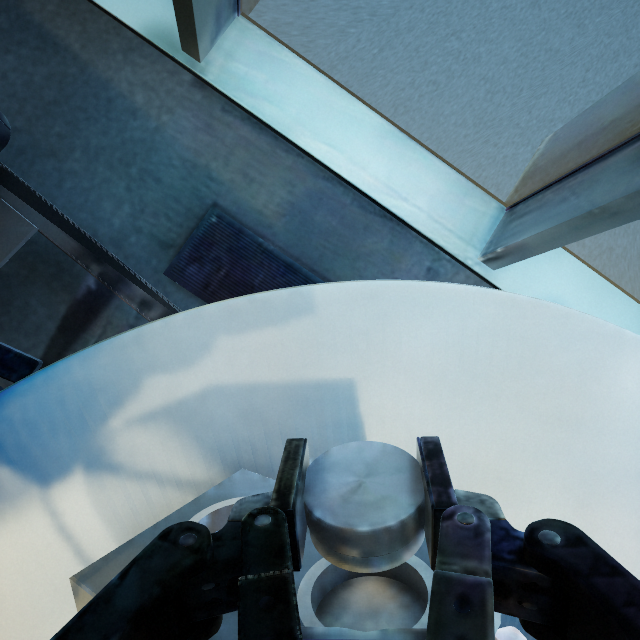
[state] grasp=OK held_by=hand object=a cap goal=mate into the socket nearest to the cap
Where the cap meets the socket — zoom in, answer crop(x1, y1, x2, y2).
crop(220, 390, 470, 640)
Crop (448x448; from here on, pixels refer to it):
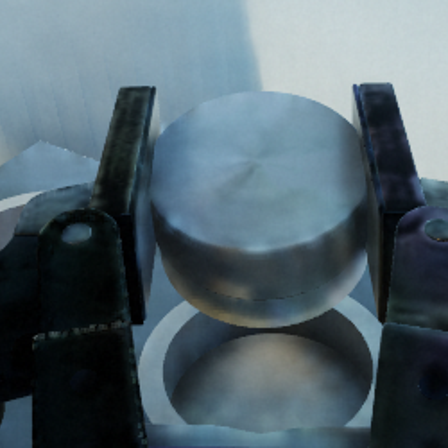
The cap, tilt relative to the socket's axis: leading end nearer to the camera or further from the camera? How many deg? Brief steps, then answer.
If it were straight, the cap would be seen about 55° from end-on
It's seen about 44° from end-on
Its rear end leans 55 - 44 = 11° nearer to the camera, so its leading end points further from the camera
=> Further, 11°
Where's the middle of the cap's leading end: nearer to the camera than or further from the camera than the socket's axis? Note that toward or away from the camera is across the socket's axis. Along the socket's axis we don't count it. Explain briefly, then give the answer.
Leading end at (263, 237), socket at (266, 362)
Gap along the axis ≈ 31.5 mm
Pushed straight in, it lands at (276, 383)
Its miss has a component of 21.0 px nearer to the camera
Scale that way ≈ 4.0 px/mm
Offset = 21.0 / 4.0 = 5.2 mm
=> Nearer
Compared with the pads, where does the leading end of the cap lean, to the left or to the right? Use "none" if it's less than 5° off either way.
none
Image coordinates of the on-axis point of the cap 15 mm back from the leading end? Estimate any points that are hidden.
(257, 173)
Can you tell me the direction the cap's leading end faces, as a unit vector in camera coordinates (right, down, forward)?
[0.11, 0.90, 0.41]
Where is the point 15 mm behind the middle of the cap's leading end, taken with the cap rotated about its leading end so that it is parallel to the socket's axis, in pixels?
(257, 162)
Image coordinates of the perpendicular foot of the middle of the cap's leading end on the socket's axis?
(253, 220)
